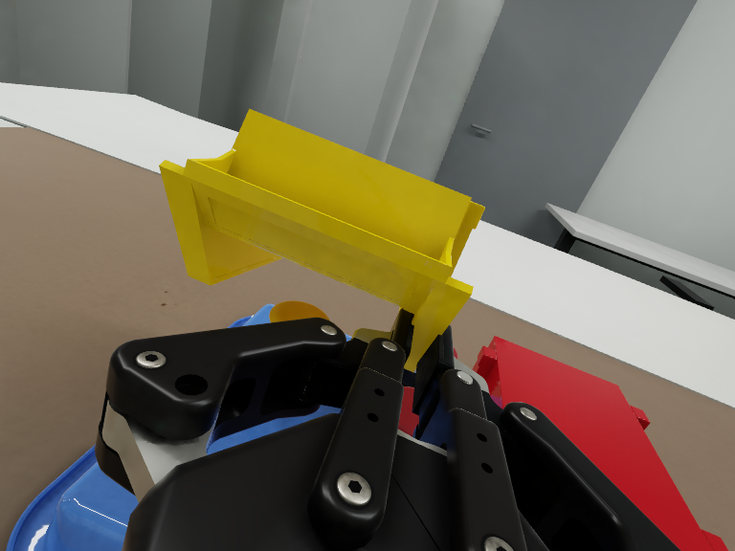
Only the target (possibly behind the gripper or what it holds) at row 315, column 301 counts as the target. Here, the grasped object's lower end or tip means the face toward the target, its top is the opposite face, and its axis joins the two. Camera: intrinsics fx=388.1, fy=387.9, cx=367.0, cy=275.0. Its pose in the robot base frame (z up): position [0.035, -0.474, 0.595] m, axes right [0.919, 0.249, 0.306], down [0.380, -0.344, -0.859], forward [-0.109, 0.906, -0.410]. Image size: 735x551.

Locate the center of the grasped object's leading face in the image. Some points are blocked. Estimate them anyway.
x=332, y=290

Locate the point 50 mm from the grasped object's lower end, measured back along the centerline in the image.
x=362, y=214

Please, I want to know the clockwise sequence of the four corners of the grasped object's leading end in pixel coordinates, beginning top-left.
x=186, y=276, x=289, y=245, x=415, y=298, x=413, y=373

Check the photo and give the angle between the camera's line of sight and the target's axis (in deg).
57°

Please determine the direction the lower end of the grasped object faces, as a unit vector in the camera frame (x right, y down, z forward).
[-0.37, 0.91, 0.21]

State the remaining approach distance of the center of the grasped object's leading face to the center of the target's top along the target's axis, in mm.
24 mm

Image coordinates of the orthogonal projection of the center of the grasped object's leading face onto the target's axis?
x=310, y=283

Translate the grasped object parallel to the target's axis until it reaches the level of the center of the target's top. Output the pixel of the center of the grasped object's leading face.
x=322, y=321

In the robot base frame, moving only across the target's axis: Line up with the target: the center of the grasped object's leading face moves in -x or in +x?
-x

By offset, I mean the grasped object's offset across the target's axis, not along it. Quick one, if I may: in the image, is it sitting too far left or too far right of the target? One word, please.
right

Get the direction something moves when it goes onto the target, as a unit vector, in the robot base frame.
[0.00, 0.00, -1.00]

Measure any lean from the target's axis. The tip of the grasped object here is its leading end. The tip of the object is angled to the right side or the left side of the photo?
It is angled to the left side.

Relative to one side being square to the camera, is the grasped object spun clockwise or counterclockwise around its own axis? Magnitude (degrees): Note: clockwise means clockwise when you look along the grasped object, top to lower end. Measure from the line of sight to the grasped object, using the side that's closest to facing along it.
Clockwise, 7°

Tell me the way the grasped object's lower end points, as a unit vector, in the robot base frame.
[-0.02, -0.22, -0.98]

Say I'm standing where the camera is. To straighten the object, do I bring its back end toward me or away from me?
Toward

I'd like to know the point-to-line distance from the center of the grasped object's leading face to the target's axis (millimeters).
14 mm
